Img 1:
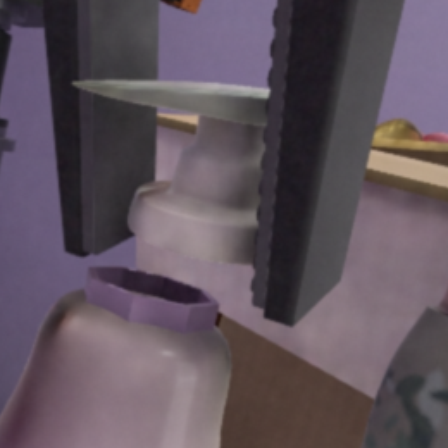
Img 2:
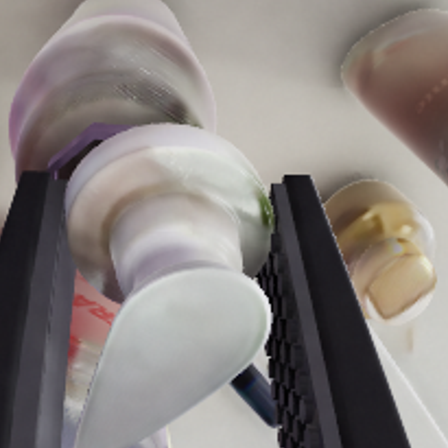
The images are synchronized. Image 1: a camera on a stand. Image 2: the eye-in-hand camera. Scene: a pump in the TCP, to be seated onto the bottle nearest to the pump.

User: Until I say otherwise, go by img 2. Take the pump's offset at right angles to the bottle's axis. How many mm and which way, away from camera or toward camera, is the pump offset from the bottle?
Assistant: 3 mm toward the camera.
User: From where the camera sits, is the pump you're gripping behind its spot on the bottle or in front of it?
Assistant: In front
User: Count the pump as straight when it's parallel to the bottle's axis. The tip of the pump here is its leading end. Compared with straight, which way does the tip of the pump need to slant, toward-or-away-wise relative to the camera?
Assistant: Away from the camera
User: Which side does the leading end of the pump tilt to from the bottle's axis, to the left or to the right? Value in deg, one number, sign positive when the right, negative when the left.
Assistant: 0
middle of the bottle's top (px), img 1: (151, 284)
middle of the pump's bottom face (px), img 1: (208, 237)
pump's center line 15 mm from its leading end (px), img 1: (221, 160)
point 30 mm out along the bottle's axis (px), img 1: (189, 133)
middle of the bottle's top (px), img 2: (116, 201)
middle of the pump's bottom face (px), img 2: (164, 210)
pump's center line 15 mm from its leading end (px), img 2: (171, 272)
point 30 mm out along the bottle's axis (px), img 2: (116, 289)
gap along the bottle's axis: 12 mm
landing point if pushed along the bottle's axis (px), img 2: (159, 182)
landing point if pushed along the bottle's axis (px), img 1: (193, 295)
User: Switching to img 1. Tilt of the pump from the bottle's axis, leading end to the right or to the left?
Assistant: right
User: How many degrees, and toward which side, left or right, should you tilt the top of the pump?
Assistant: 4 degrees, right
